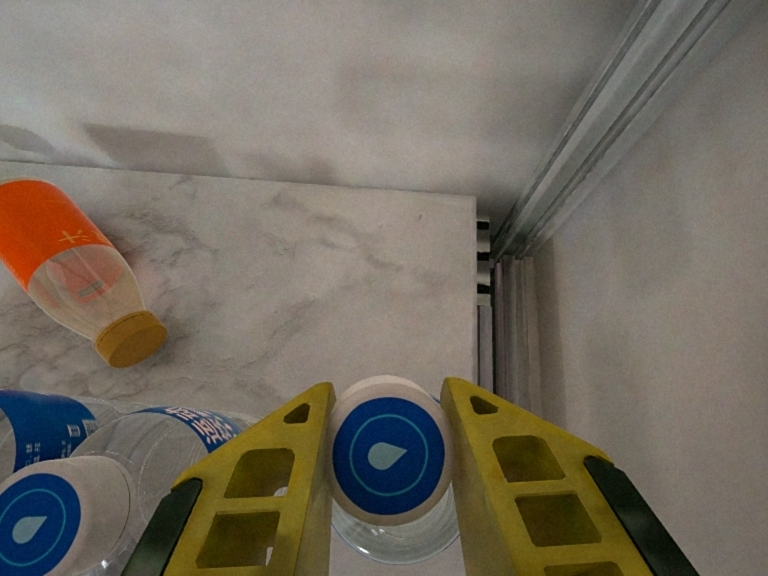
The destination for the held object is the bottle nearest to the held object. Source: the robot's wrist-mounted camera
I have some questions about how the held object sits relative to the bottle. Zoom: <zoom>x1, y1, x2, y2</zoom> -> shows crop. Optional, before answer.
<zoom>210, 266, 520, 576</zoom>
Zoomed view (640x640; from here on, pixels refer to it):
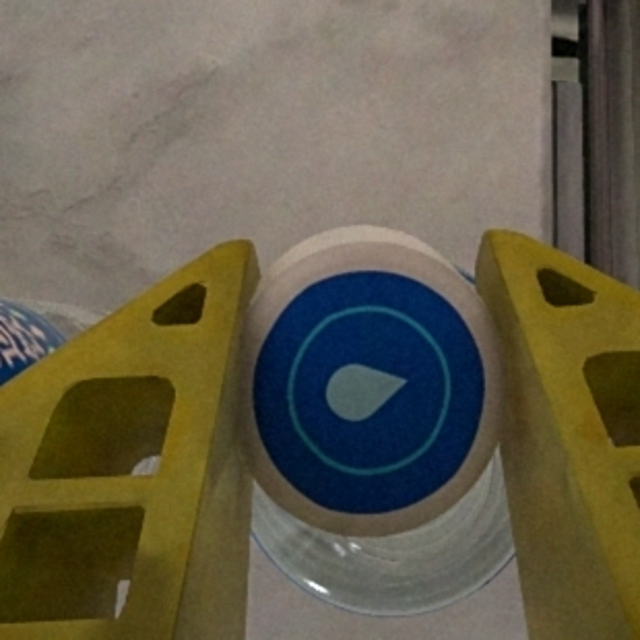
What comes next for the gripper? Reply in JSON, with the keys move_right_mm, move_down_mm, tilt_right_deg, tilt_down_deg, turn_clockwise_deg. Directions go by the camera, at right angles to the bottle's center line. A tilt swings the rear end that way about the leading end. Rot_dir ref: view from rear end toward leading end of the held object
{"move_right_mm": 5.6, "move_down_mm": 13.0, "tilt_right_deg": -2, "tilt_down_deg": -12, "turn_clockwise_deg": 0}
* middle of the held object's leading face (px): [361, 353]
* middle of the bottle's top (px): [404, 458]
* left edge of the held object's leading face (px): [236, 354]
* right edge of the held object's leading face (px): [485, 351]
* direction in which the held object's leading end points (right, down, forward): [-0.05, 0.13, 0.99]
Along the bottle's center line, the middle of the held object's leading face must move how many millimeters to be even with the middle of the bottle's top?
Can't tell exactly when looking along the axis: about 3 to 16 mm. A look from the side would help.
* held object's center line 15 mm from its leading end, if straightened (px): [363, 356]
